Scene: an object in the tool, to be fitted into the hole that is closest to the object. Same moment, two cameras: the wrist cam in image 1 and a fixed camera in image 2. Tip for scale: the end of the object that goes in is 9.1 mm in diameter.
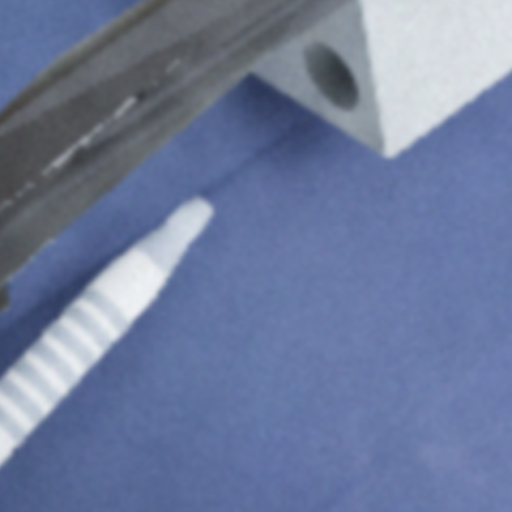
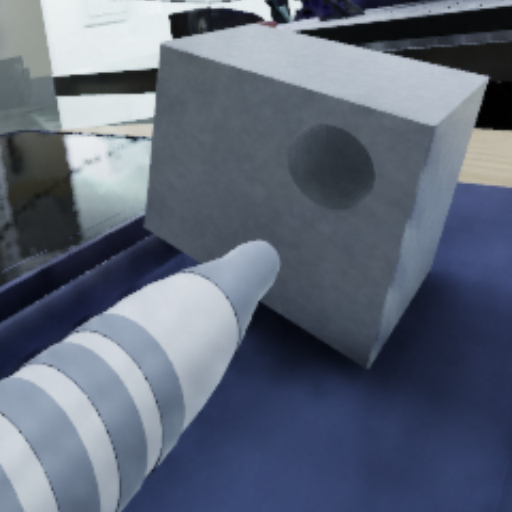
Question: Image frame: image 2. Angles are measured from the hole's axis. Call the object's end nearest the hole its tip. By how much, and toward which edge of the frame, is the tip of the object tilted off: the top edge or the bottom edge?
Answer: 8° toward the bottom edge
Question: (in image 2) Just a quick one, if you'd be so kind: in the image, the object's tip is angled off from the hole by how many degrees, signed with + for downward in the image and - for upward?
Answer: +8°
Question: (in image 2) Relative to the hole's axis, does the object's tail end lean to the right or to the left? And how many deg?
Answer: 7 degrees right
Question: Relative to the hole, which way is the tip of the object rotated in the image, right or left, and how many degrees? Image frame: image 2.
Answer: Left, 7 degrees
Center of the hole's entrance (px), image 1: [330, 76]
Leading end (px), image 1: [206, 202]
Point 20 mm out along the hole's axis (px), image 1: [237, 142]
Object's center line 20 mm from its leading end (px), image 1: [125, 288]
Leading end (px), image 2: [264, 256]
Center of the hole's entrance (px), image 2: [328, 167]
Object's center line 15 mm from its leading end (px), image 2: [194, 320]
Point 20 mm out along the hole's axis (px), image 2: [262, 215]
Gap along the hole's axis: 29.3 mm
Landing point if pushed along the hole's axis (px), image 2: [366, 170]
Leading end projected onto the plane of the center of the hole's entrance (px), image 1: [342, 104]
